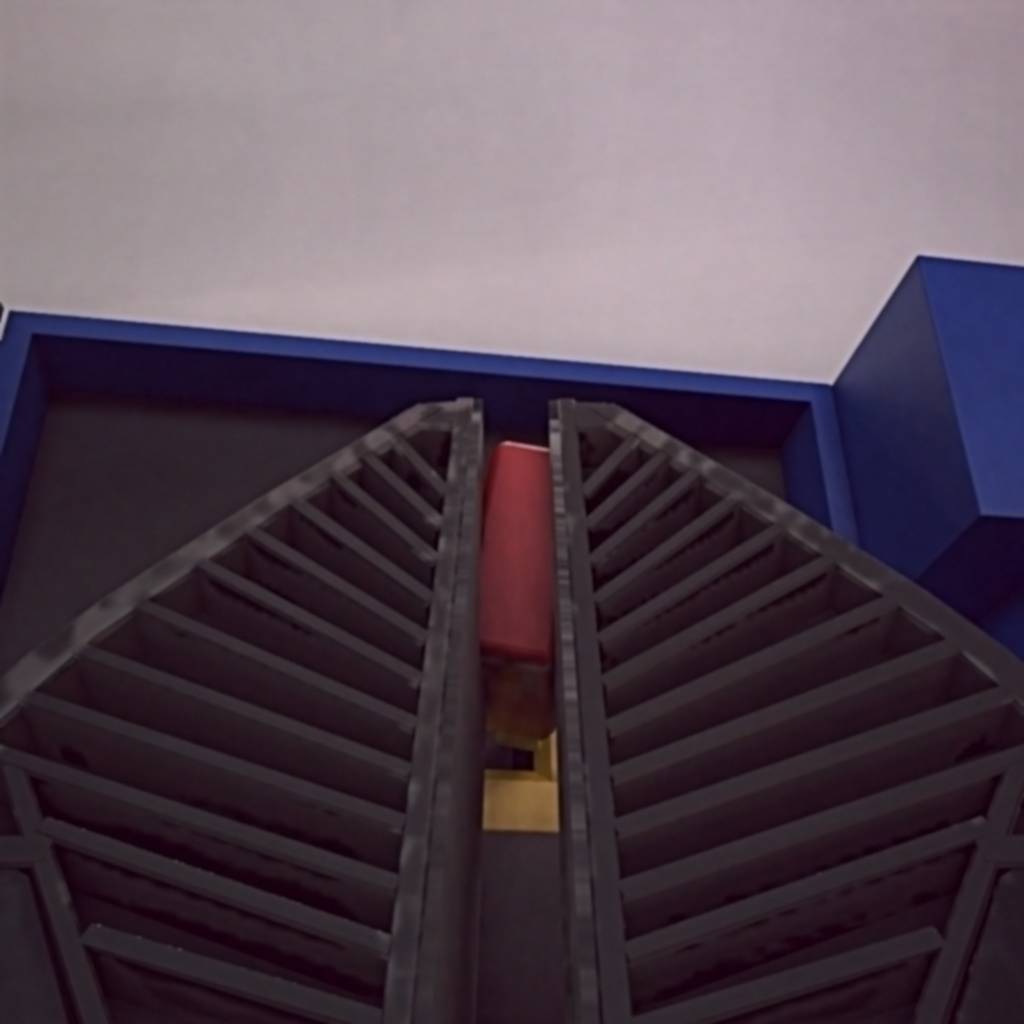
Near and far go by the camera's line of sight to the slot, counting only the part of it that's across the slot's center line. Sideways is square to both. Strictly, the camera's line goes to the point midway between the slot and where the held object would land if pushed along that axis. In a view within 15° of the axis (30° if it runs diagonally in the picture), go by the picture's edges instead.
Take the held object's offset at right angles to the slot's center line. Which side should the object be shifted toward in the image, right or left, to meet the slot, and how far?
Left, 1.4 mm

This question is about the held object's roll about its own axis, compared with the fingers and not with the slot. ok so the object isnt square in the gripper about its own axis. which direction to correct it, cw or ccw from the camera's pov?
ccw

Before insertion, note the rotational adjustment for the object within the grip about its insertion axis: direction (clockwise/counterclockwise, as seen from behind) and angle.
Counterclockwise, 11°

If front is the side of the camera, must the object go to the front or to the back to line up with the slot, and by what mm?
To the front, 1.0 mm.

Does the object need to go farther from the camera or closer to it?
Closer to the camera, by 1.0 mm.

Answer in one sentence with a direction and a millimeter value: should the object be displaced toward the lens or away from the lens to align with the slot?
It should be displaced 1.0 mm toward the lens.

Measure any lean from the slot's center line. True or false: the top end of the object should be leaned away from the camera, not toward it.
True

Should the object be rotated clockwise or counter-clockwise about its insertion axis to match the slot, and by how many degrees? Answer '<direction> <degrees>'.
counter-clockwise 11

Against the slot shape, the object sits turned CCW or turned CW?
CW

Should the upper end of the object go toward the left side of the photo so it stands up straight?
No
